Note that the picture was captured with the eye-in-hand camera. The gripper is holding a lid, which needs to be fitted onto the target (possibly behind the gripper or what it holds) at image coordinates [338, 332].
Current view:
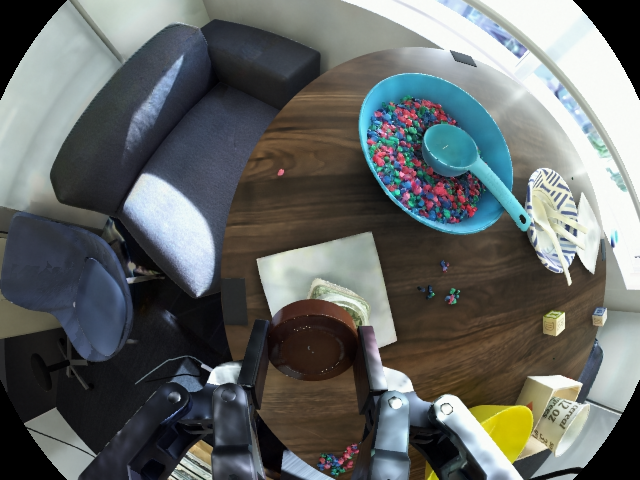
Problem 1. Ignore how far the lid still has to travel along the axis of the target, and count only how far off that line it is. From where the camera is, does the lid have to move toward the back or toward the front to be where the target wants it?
back
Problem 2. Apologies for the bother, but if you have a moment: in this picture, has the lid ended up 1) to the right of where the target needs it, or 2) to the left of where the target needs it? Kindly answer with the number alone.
2
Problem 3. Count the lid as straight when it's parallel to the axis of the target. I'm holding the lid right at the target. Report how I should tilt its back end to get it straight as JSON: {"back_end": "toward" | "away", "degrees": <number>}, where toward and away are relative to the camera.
{"back_end": "toward", "degrees": 23}
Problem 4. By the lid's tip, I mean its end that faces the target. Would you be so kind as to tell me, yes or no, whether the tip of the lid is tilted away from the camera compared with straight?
No
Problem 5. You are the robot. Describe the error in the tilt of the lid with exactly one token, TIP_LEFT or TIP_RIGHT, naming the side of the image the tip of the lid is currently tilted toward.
TIP_RIGHT
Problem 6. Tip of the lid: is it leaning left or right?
Right.
